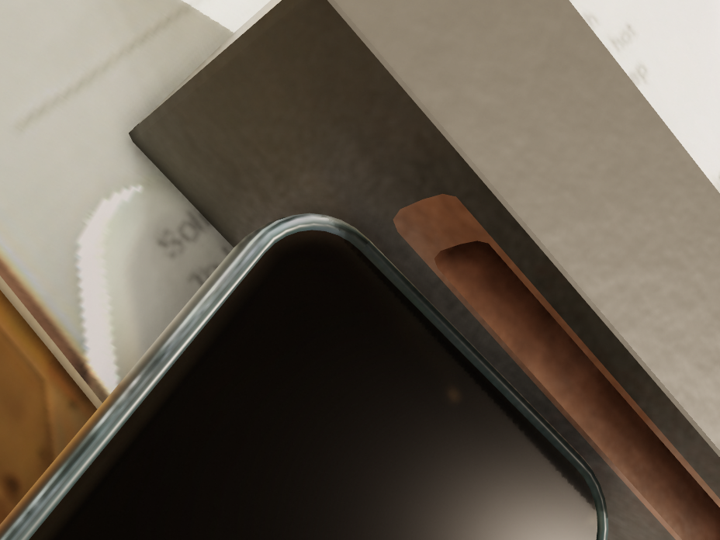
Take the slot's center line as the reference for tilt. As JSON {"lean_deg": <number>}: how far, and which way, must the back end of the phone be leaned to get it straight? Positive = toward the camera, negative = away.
{"lean_deg": 4}
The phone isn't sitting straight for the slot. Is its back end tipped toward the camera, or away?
Away
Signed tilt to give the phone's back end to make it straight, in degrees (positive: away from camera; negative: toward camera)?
-4°
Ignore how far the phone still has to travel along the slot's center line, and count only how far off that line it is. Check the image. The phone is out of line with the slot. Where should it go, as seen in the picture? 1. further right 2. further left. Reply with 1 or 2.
1
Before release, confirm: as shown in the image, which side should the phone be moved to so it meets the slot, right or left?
Right
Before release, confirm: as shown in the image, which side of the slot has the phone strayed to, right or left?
Left
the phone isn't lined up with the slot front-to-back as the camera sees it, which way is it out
forward, toward the camera
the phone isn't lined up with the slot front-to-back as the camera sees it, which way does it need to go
back, away from the camera
